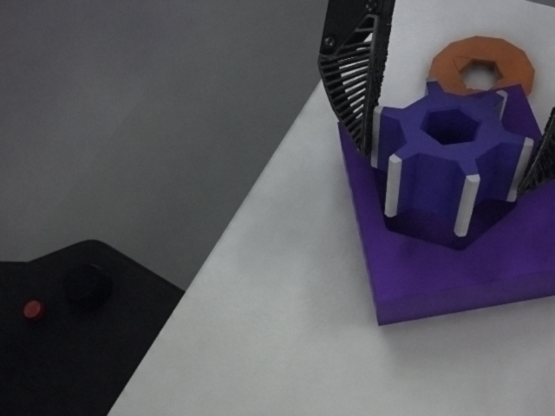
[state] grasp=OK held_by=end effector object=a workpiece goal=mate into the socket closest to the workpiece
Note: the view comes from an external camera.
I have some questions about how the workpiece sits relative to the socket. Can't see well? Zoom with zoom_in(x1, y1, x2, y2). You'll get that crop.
zoom_in(245, 80, 555, 390)
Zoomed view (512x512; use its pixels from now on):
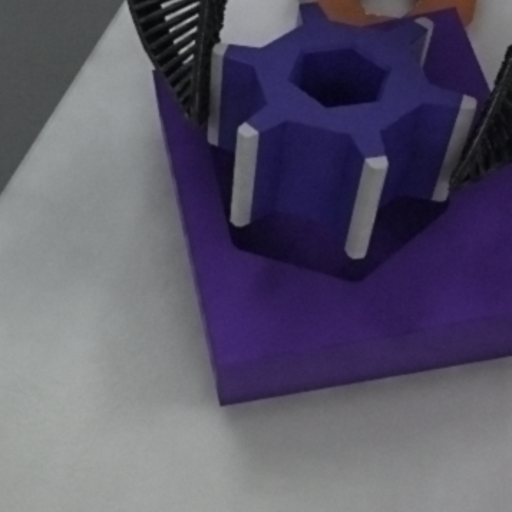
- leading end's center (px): (322, 166)
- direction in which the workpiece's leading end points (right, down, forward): [0.08, 0.65, 0.75]
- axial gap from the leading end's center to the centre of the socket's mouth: 14.3 mm
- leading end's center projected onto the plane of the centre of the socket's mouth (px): (320, 189)
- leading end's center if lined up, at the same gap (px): (328, 151)

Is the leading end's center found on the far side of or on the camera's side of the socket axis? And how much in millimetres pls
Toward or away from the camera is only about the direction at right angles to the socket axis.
camera's side, 5.5 mm

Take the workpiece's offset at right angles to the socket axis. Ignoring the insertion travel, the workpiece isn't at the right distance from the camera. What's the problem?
It's too close to the camera.

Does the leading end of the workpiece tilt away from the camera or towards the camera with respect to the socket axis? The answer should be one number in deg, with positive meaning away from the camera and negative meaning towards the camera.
-14

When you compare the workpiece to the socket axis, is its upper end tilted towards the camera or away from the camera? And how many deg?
away, 14°

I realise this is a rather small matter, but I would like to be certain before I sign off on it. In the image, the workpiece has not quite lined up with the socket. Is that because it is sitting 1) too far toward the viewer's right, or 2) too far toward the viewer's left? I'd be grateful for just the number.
2

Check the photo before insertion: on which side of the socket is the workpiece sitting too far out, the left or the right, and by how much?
The left, 1.0 mm
